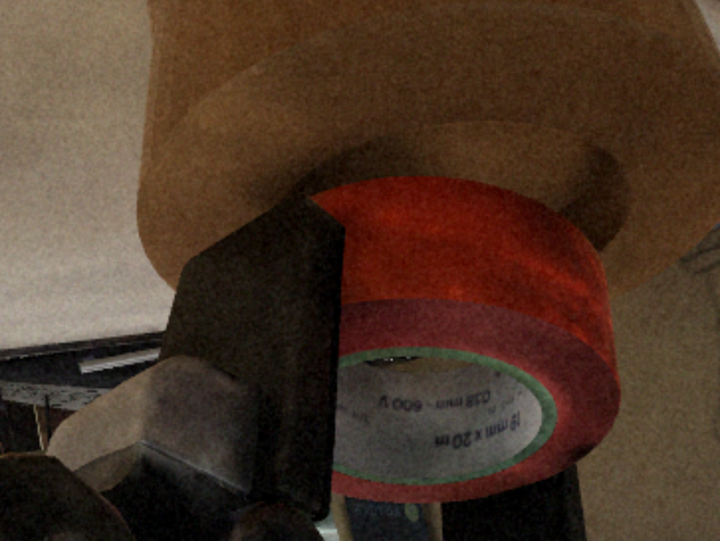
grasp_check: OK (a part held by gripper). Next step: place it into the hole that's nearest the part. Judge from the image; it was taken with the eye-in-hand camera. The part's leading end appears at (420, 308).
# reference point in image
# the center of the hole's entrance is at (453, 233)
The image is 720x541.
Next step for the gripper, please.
Tilt the part's rear end 5° right and 14° away from the camera, pivoting on its leading end. Shift the part 6 mm right and 2 mm towards the camera. Then slide it straight in.
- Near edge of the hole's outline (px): (441, 121)
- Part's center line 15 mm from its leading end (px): (422, 398)
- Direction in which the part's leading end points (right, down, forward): [-0.01, -0.75, 0.66]
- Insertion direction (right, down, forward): [-0.12, -0.87, 0.47]
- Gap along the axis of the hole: 10 mm
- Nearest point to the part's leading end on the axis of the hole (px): (463, 296)
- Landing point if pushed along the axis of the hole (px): (412, 246)
